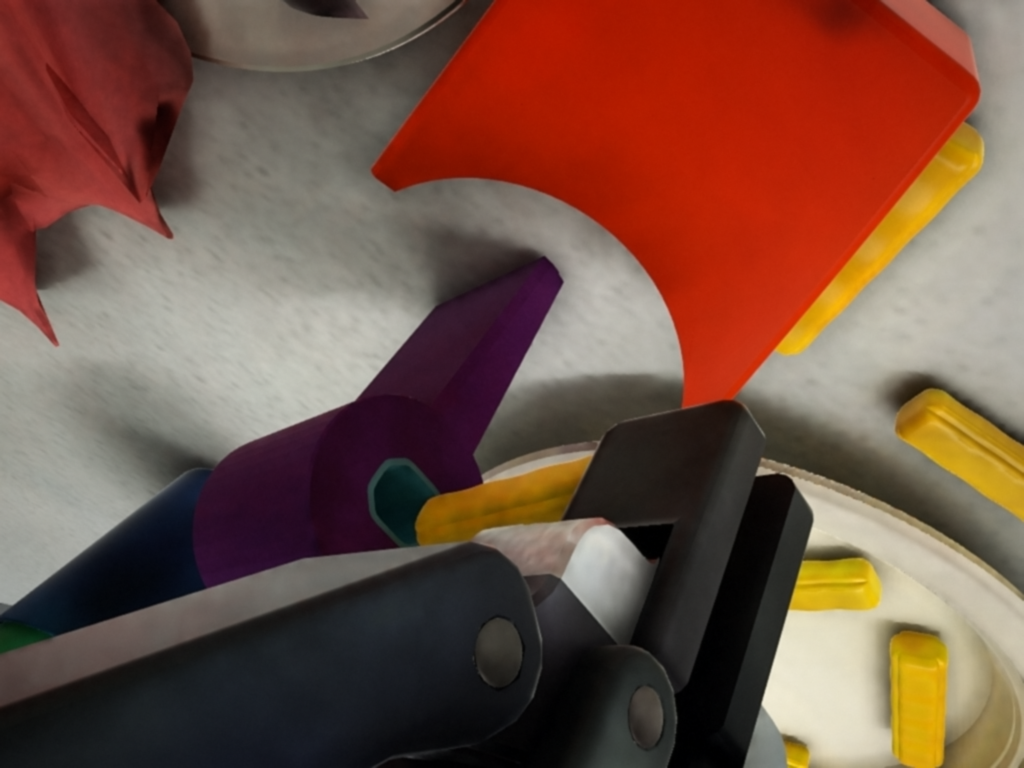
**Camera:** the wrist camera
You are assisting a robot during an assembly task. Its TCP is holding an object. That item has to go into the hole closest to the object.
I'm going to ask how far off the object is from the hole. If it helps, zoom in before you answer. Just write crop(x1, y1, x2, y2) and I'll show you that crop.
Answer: crop(340, 360, 640, 660)
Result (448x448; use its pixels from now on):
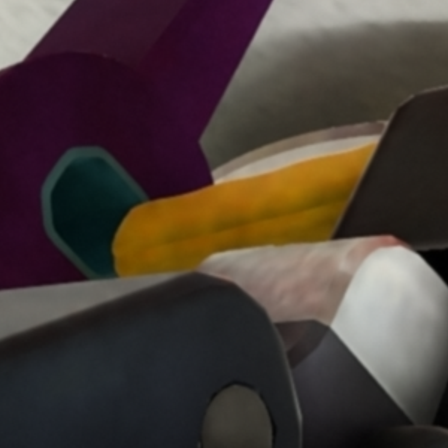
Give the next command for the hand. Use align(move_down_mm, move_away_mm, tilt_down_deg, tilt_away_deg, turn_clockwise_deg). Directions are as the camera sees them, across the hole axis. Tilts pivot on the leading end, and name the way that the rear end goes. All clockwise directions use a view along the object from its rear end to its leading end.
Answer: align(-6.4, 0.1, 1, -5, 0)
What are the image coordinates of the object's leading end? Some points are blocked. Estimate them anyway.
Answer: [143, 264]
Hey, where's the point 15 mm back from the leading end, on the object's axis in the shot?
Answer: [246, 239]
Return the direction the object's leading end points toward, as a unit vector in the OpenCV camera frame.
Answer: [-0.76, 0.27, 0.59]
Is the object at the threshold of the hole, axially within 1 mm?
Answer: No
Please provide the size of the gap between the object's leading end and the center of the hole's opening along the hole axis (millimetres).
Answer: 5.9
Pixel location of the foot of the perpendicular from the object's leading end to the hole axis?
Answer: [133, 207]
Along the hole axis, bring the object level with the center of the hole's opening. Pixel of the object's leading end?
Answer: [109, 270]
